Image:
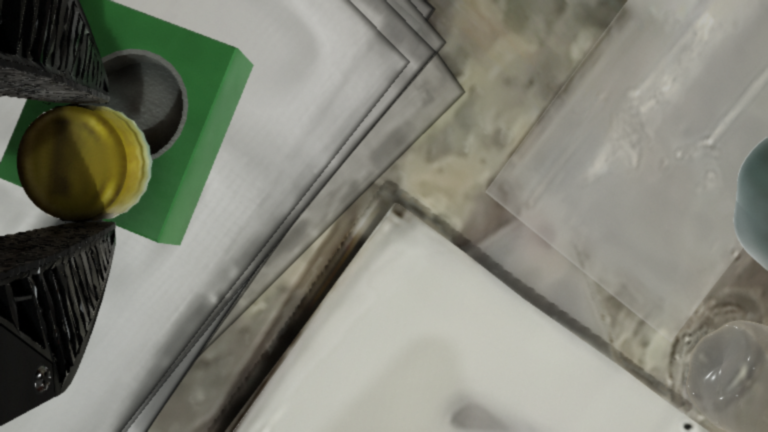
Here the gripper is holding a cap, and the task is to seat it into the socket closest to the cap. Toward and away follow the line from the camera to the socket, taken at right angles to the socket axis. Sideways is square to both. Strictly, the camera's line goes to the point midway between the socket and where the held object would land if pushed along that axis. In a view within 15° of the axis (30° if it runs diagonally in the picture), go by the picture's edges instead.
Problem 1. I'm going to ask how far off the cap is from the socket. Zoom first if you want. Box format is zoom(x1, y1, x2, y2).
zoom(0, 10, 410, 420)
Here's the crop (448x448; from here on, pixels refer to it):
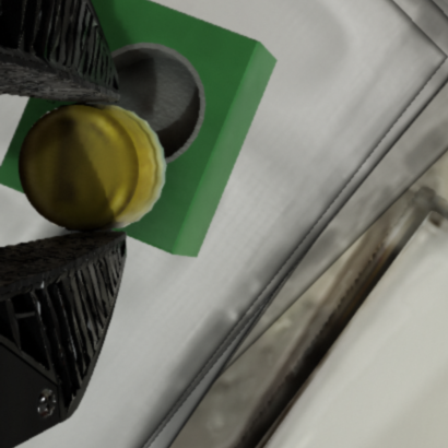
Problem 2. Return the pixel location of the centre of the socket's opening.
(142, 105)
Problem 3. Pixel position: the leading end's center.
(105, 167)
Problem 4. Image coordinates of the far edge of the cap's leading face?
(49, 143)
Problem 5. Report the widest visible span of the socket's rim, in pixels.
119
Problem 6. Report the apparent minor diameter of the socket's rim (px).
112
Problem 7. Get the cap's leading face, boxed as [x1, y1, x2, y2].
[45, 104, 166, 229]
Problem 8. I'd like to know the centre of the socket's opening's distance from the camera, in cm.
22.9 cm
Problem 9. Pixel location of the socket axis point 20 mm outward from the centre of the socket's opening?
(106, 86)
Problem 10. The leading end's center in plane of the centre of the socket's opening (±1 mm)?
no
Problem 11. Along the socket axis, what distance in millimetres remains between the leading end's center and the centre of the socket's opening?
14.6 mm
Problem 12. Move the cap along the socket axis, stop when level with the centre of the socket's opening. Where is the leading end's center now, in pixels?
(132, 175)
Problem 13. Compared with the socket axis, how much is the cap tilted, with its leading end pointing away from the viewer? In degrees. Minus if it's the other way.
4
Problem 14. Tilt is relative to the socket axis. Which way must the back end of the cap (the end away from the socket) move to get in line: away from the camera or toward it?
Away from the camera
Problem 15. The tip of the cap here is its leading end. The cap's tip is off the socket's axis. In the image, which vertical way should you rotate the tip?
Down
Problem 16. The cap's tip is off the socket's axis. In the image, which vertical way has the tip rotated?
Up
